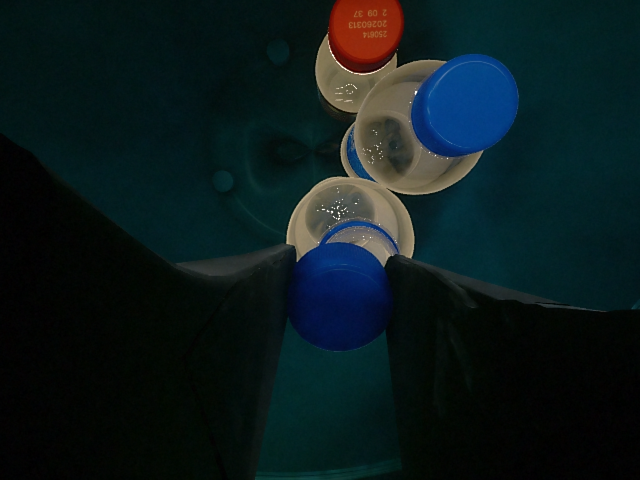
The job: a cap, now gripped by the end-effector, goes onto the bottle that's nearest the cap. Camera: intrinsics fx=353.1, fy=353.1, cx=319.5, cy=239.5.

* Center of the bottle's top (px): (361, 273)
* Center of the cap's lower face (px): (338, 287)
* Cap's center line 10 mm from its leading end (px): (339, 304)
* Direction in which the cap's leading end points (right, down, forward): [0.01, -0.36, 0.93]
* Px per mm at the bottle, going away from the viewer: 3.0
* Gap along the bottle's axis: 5.7 mm
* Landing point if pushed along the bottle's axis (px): (337, 282)
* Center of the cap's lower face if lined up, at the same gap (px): (363, 278)

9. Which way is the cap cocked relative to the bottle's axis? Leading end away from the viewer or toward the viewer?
Toward

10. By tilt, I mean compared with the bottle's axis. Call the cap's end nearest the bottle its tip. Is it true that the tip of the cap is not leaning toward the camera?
No

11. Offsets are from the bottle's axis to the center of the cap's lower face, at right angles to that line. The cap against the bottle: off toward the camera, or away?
away

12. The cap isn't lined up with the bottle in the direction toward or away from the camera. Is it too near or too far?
Too far
